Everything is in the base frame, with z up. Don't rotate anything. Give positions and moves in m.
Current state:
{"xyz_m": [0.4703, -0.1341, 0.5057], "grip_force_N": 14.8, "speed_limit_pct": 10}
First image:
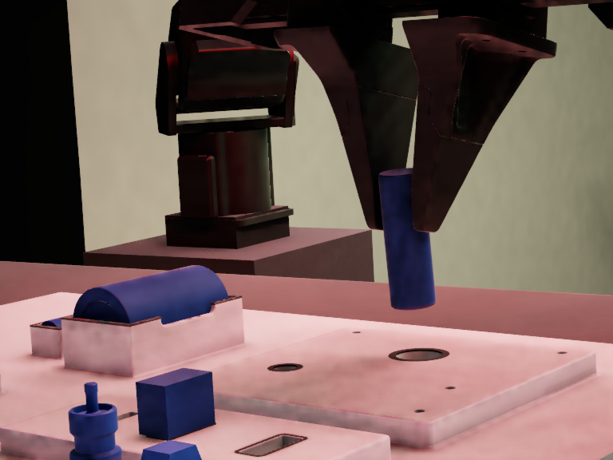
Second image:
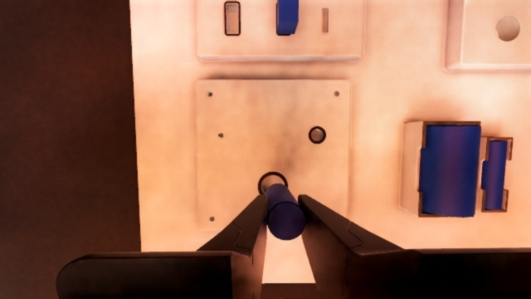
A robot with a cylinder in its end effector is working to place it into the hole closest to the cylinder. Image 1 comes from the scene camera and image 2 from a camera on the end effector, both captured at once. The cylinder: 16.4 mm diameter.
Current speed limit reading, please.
10%
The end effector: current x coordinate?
0.4703
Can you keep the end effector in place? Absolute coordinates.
[0.4703, -0.1341, 0.5057]
